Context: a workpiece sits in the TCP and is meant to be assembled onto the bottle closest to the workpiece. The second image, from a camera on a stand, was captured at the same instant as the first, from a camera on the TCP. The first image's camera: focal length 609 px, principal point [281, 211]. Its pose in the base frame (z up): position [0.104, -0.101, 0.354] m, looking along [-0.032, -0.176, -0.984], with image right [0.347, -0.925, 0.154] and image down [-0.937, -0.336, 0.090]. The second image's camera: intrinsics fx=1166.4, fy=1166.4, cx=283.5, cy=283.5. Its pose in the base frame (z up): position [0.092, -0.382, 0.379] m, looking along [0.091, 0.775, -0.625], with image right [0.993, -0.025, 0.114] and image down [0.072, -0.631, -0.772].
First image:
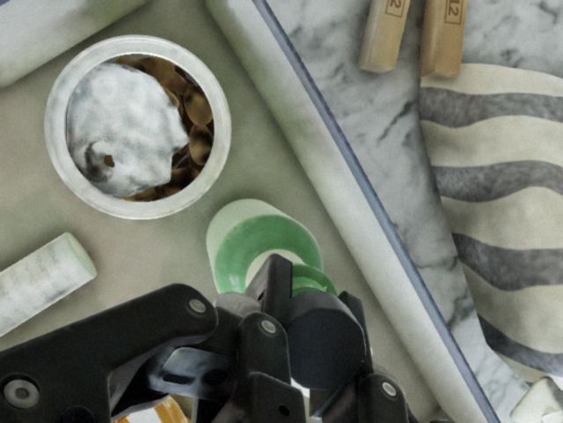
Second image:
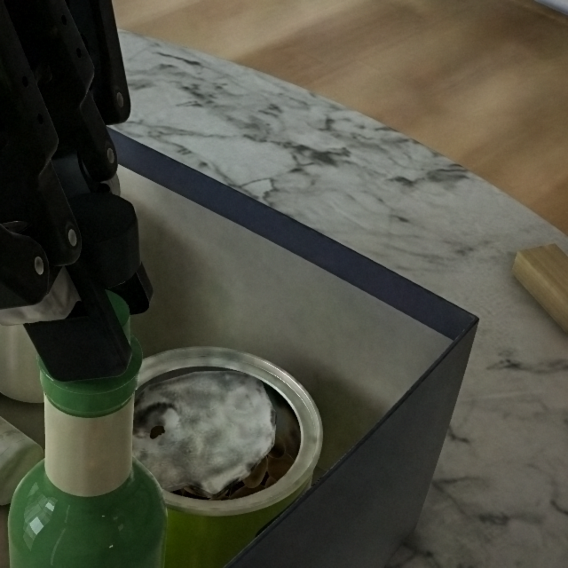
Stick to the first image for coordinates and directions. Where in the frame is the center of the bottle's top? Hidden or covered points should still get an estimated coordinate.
[306, 320]
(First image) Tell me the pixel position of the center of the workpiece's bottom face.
[313, 329]
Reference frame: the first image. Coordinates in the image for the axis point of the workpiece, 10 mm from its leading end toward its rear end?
[319, 343]
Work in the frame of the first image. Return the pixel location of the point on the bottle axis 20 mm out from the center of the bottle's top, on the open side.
[320, 340]
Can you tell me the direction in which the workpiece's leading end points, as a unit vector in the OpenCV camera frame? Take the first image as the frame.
[-0.11, -0.18, 0.98]
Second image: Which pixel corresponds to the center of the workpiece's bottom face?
[96, 264]
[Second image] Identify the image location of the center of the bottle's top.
[90, 311]
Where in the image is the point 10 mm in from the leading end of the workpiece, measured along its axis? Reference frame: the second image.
[92, 232]
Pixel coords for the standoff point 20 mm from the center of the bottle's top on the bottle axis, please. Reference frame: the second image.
[91, 250]
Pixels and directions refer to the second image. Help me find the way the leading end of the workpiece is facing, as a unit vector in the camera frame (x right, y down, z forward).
[-0.01, 0.78, 0.62]
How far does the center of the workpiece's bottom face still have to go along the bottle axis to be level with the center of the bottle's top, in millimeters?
14.6 mm
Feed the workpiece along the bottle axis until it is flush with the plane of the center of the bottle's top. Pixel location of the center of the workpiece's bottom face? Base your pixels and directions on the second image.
[95, 308]
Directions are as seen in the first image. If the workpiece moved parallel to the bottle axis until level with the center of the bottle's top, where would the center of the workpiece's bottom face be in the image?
[303, 315]
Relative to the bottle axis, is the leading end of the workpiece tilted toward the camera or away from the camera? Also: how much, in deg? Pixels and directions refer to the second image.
Toward, 1 degree
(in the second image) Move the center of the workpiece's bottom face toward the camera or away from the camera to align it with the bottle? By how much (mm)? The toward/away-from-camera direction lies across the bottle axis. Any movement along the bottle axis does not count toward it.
Toward, 1.3 mm
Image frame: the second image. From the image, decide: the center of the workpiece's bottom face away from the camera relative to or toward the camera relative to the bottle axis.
Away
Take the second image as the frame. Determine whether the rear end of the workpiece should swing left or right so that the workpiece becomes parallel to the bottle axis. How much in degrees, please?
Right, 6 degrees
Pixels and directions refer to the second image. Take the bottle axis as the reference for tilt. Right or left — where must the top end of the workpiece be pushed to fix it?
It must be pushed to the right.
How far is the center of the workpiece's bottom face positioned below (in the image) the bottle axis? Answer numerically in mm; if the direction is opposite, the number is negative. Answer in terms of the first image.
-1.5
